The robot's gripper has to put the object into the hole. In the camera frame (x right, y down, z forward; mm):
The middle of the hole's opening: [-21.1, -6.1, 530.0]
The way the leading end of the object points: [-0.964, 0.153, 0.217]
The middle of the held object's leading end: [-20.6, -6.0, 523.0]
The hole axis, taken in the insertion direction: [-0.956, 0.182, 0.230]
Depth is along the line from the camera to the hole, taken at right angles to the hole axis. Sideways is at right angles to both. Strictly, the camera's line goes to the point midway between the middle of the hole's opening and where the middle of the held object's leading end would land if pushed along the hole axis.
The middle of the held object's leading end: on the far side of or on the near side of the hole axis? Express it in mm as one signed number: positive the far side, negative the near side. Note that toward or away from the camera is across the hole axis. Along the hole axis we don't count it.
-6.7

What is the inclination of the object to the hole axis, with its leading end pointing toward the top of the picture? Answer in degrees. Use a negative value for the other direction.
+2

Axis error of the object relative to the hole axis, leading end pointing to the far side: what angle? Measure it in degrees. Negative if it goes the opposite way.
-1
